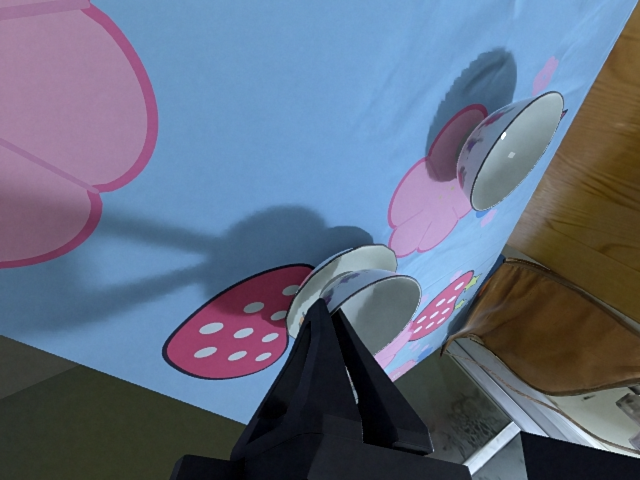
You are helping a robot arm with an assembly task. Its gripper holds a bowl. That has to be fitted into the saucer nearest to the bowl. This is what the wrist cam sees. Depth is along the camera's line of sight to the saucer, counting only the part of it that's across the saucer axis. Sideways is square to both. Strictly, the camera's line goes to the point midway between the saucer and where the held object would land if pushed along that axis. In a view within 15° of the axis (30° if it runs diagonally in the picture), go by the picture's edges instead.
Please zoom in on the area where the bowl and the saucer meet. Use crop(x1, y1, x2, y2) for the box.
crop(140, 120, 410, 390)
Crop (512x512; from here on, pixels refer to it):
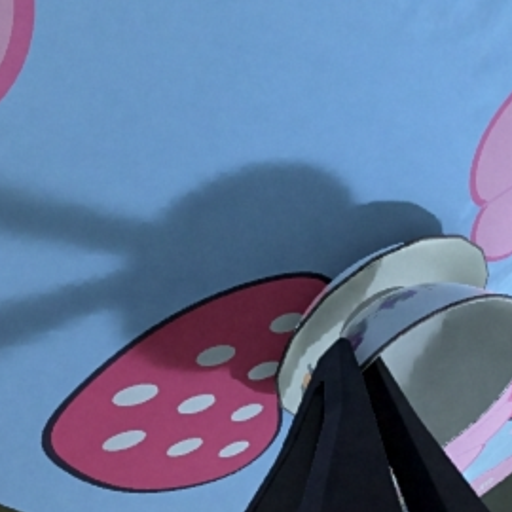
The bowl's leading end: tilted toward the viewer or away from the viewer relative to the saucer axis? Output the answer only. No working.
away
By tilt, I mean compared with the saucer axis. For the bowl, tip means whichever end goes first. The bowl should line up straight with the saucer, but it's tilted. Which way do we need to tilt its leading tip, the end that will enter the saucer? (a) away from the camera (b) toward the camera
b
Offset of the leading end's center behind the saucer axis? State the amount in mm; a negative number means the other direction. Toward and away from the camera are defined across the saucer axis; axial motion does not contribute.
-24.0
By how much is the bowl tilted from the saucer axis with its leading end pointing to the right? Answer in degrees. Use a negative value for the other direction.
+1
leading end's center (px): [382, 324]
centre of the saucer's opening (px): [391, 337]
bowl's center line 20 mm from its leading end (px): [408, 360]
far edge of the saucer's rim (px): [420, 374]
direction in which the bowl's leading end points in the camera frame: [-0.44, -0.53, 0.73]
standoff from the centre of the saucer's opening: 5.1 mm
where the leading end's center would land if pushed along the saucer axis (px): [375, 315]
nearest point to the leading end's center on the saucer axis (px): [397, 345]
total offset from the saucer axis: 24.0 mm
